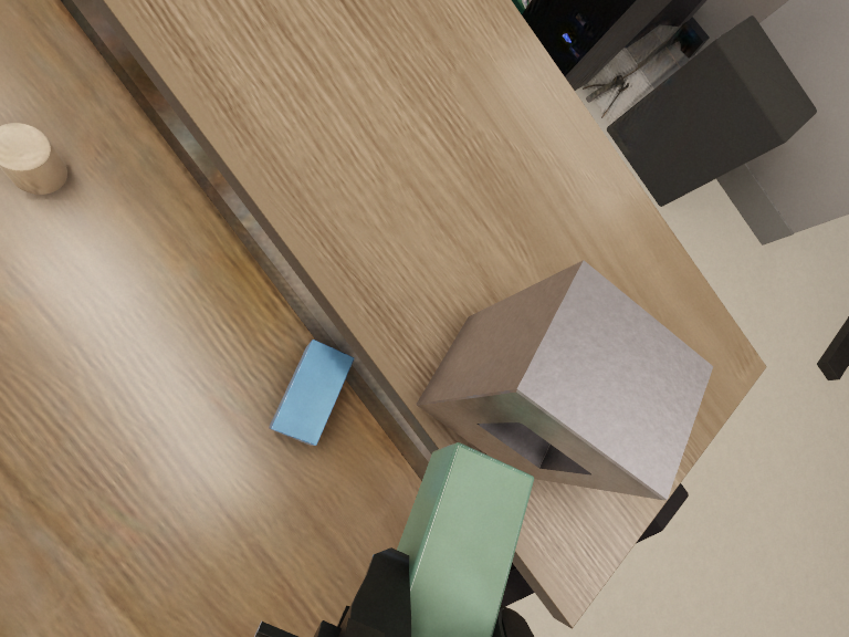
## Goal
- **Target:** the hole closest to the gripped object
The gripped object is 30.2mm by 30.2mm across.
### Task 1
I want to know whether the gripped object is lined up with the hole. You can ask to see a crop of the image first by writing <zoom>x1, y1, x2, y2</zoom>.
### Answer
<zoom>270, 267, 640, 637</zoom>
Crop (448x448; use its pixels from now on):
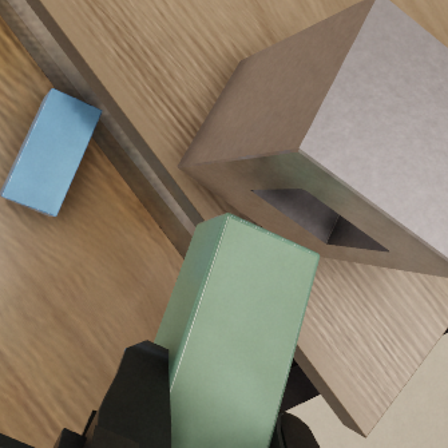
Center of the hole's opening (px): (315, 219)
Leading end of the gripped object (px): (255, 236)
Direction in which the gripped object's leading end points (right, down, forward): [0.35, -0.83, 0.43]
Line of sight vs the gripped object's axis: 77.8°
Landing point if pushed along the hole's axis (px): (275, 199)
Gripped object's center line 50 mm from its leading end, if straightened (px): (171, 401)
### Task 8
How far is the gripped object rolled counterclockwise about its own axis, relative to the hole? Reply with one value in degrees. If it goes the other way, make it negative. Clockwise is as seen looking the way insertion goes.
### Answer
8.2
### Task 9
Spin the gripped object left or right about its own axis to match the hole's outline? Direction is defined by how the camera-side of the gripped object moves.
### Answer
Right
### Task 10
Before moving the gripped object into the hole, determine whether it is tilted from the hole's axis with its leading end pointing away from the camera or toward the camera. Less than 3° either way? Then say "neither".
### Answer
neither
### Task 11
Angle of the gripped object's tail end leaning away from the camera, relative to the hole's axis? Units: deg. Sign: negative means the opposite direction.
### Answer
-1.3
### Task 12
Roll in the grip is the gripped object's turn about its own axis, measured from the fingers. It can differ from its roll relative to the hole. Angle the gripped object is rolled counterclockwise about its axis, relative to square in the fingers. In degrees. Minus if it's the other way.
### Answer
-0.3
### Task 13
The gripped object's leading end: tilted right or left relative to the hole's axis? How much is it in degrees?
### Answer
Left, 9.5°
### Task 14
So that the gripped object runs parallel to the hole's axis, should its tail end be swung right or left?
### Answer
Left
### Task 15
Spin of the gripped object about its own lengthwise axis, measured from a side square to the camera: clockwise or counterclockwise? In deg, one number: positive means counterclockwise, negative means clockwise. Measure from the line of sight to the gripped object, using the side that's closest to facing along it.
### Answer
-18.5
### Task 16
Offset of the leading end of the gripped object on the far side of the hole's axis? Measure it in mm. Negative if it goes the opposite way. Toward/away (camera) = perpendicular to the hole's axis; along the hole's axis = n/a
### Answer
2.2
